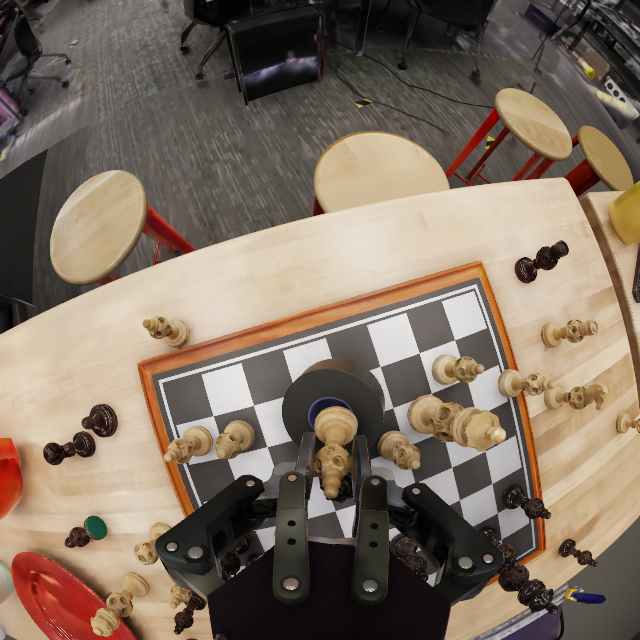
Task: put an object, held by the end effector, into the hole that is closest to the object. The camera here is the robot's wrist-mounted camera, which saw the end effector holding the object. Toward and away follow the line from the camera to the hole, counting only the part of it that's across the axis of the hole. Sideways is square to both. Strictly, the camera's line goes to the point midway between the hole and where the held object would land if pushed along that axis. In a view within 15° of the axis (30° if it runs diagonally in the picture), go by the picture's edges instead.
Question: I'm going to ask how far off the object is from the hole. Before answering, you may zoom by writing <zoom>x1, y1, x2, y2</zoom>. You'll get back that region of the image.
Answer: <zoom>270, 370, 440, 540</zoom>
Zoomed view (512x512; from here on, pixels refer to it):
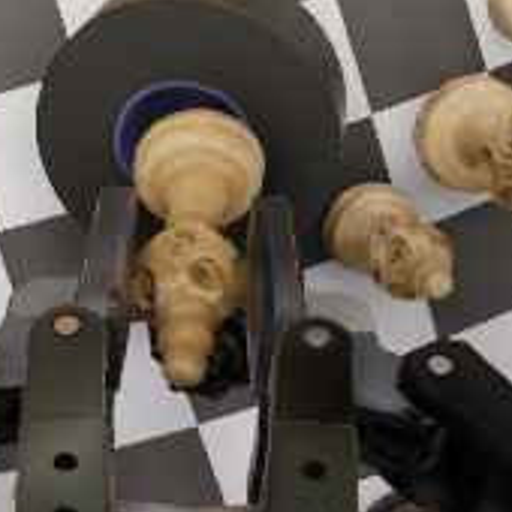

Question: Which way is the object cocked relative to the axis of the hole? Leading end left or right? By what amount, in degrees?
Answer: 11 degrees left

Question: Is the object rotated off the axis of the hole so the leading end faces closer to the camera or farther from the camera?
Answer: Closer

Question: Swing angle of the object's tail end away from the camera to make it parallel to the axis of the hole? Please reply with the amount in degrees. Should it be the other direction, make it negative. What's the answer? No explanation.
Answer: -4

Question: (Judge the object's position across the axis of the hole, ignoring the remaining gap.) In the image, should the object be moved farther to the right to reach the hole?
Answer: No

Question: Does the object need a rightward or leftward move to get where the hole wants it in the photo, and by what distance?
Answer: Leftward, 5 mm

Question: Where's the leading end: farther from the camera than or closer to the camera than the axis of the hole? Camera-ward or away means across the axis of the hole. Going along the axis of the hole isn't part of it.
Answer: Closer

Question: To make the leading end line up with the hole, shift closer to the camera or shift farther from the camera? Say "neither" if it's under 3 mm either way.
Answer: neither
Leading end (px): [199, 160]
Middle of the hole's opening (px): [183, 145]
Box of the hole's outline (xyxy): [120, 86, 248, 203]
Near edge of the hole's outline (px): [208, 90]
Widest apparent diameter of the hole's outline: 131 px
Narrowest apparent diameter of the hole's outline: 115 px
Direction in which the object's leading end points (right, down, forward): [0.07, -0.26, 0.96]
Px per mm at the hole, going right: 4.3
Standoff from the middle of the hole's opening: 7 mm
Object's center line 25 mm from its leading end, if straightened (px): [176, 213]
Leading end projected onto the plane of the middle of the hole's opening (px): [204, 147]
